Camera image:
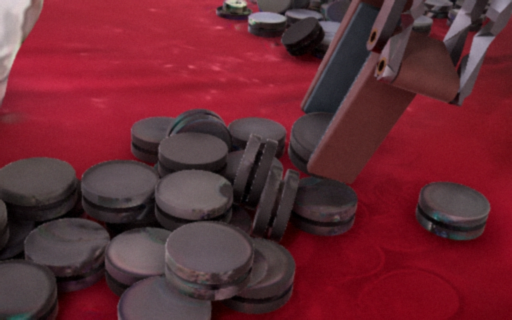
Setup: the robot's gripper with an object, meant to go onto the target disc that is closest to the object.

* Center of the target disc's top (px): (323, 193)

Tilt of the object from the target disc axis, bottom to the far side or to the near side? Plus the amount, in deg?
12° to the far side

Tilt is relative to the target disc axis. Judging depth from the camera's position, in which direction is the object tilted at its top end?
Toward the camera's position

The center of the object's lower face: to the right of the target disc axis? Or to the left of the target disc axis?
Left

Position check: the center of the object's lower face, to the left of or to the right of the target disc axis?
Left
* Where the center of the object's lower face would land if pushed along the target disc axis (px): (318, 194)
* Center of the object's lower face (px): (323, 155)
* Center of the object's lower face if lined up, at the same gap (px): (328, 155)
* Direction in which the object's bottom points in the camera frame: [-0.09, 0.75, 0.65]
